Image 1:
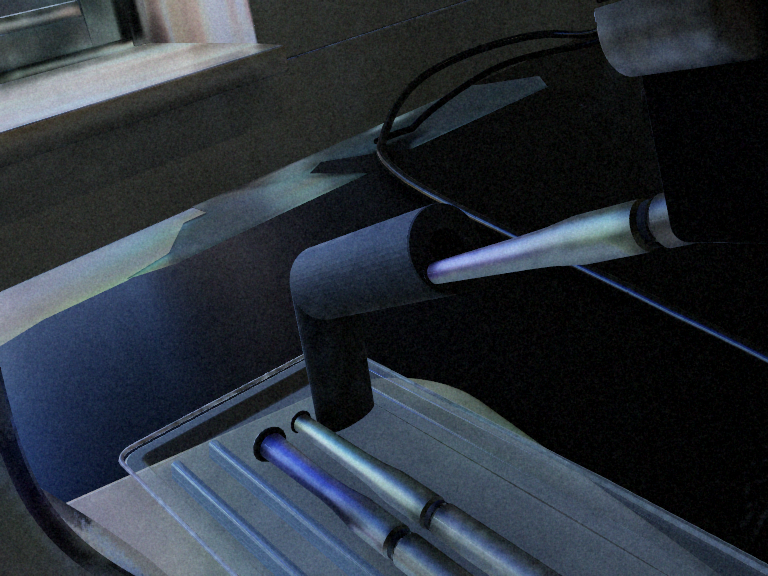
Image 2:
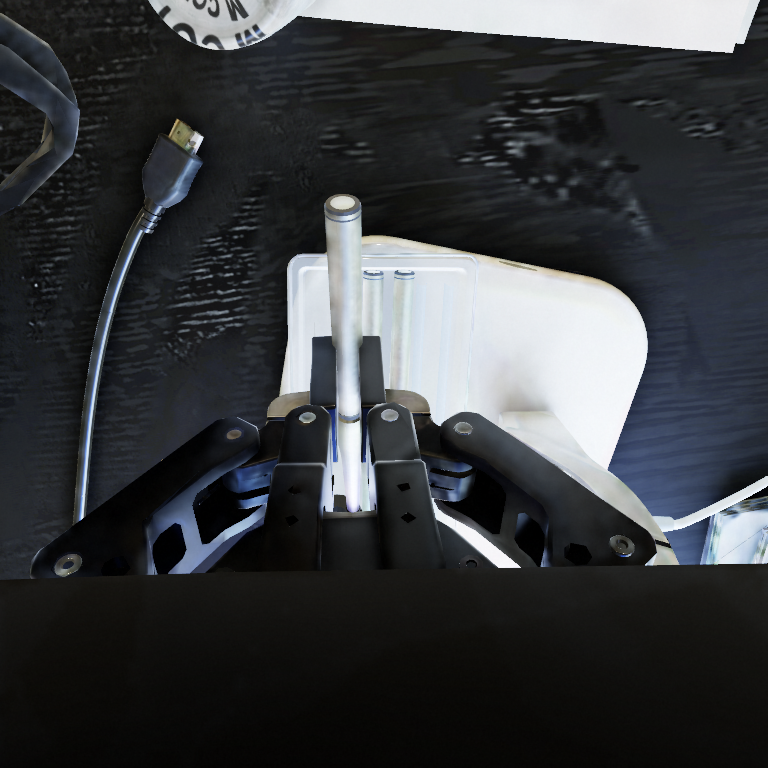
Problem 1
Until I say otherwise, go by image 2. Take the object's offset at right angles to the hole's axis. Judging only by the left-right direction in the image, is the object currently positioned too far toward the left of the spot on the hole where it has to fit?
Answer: No

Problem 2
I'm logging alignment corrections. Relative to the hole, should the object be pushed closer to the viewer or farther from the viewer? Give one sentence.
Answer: It should be pushed closer to the viewer.

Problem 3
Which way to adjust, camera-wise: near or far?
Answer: Near.

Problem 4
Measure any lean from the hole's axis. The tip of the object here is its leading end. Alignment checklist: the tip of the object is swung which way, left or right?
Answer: right

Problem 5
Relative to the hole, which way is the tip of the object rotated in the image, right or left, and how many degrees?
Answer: Right, 2.0 degrees
